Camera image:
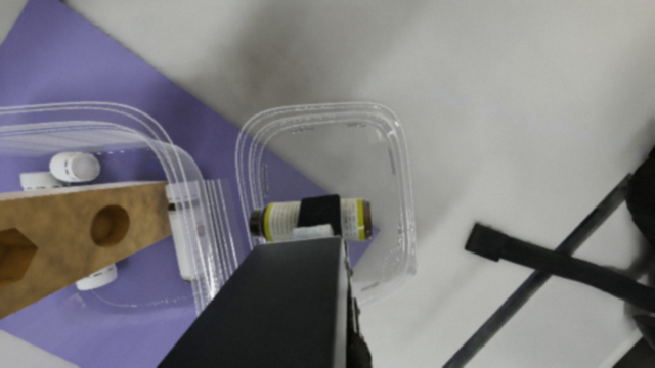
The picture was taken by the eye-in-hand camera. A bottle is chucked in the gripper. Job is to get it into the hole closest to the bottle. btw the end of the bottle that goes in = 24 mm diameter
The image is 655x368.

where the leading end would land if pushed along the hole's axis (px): [111, 225]
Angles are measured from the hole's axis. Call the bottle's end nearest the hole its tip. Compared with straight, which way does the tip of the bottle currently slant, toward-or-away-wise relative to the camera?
Away from the camera
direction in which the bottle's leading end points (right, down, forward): [-0.98, 0.07, 0.18]
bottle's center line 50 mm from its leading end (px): [336, 220]
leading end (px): [257, 223]
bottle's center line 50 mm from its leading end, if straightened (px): [336, 222]
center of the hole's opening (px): [111, 225]
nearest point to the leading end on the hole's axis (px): [257, 223]
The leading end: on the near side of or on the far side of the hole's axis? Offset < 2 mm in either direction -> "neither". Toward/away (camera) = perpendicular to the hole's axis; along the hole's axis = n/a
neither
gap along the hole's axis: 84.1 mm
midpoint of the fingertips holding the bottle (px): [325, 219]
